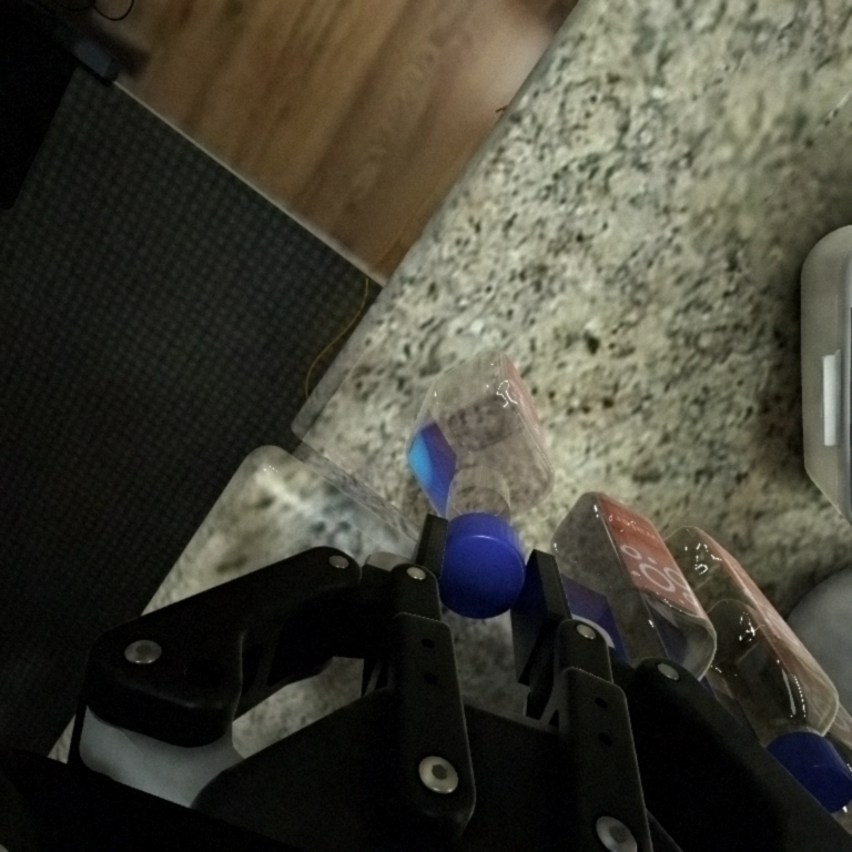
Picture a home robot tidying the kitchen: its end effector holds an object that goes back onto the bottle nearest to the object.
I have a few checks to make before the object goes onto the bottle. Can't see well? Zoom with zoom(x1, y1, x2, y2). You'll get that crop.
zoom(380, 420, 570, 610)
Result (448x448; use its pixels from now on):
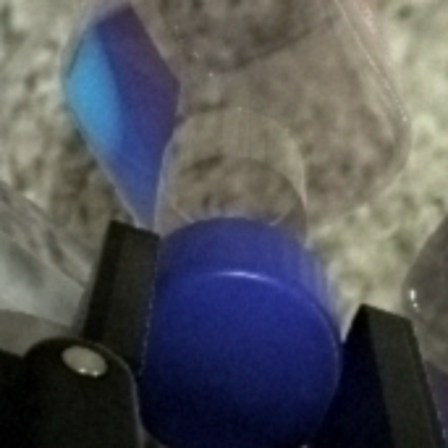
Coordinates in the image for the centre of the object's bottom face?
(230, 317)
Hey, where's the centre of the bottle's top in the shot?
(229, 226)
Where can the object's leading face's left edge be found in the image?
(123, 312)
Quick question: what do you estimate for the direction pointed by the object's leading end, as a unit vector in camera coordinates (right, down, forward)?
[0.09, -0.20, 0.98]
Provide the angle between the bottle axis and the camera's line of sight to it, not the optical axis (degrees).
27°
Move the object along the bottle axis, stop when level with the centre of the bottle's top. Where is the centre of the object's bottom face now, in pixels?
(233, 224)
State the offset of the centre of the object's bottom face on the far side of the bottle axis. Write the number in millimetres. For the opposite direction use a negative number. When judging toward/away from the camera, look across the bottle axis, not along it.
-0.3
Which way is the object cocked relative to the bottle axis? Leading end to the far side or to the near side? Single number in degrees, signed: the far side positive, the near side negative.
7
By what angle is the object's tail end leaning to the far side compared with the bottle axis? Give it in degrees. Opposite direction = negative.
-7
